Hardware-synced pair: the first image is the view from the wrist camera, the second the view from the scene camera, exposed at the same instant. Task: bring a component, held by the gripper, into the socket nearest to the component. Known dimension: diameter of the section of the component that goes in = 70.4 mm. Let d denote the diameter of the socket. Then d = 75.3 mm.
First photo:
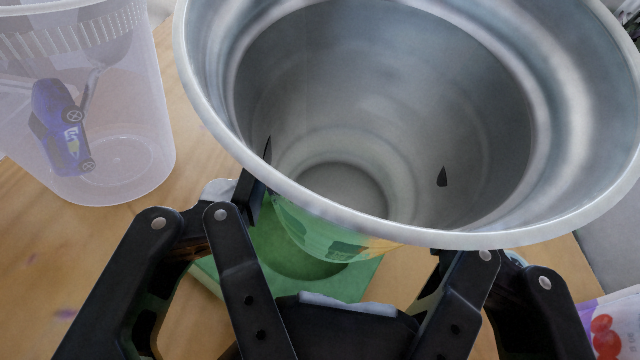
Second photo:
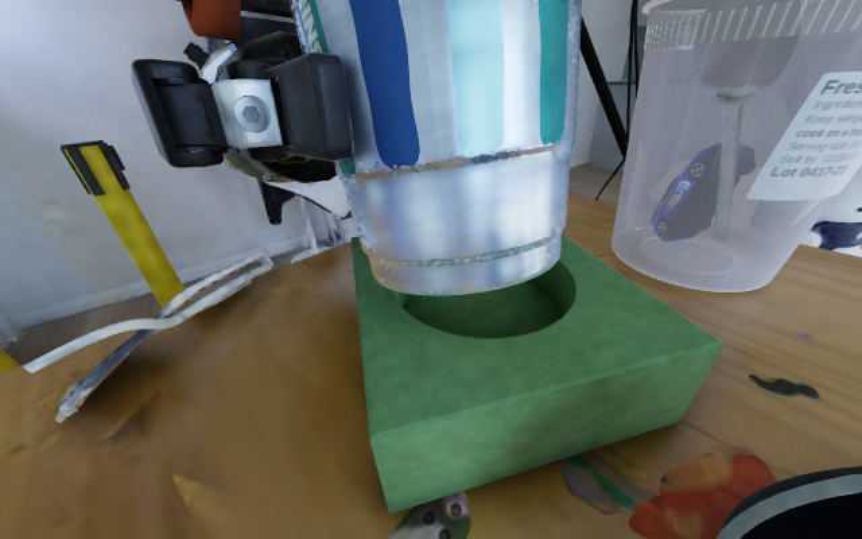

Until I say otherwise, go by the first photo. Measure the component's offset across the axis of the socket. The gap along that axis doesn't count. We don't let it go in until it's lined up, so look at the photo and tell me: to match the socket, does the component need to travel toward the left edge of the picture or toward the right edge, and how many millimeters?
Toward the left edge, 14 mm
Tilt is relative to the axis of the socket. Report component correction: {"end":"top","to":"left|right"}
{"end":"top","to":"right"}
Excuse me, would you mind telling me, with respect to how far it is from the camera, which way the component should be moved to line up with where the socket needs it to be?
Nearer the camera
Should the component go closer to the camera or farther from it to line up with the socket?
Closer
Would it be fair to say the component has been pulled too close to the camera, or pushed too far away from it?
pushed
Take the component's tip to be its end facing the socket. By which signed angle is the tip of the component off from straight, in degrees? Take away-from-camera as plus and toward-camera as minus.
+14.1°
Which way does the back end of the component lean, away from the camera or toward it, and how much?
Toward the camera, 14.1 degrees.
